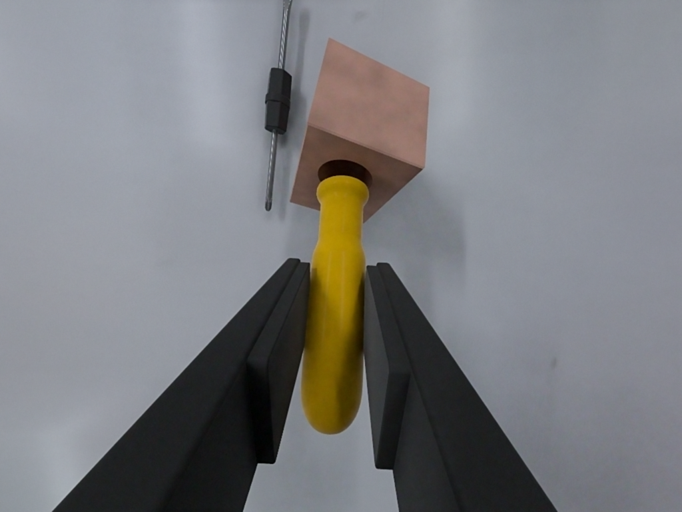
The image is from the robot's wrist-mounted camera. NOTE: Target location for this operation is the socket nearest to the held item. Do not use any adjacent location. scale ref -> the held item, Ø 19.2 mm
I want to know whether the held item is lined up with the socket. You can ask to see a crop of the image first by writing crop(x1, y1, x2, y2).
crop(180, 70, 490, 380)
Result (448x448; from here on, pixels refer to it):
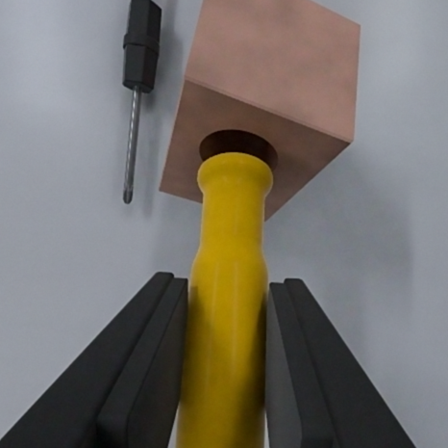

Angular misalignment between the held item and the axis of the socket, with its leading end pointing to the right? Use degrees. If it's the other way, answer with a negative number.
-6

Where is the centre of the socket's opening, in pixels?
[238, 157]

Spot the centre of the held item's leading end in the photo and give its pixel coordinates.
[235, 173]

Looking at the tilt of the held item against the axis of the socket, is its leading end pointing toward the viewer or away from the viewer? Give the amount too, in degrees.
away, 1°

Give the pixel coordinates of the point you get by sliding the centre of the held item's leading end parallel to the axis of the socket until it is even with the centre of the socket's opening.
[237, 161]

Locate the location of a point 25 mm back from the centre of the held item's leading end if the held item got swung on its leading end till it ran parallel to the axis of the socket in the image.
[219, 264]

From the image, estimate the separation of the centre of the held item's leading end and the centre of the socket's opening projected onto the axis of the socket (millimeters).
4 mm

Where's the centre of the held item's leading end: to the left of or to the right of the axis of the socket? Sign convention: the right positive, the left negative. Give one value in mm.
0

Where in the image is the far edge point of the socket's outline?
[234, 178]

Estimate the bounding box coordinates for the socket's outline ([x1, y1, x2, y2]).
[199, 129, 277, 179]

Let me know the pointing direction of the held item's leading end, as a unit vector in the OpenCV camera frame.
[0.05, -0.95, 0.30]

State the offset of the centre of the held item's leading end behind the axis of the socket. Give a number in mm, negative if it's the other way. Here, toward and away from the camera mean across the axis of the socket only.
2

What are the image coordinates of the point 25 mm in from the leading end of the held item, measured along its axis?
[230, 265]

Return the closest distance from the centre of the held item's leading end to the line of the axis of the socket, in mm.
2 mm
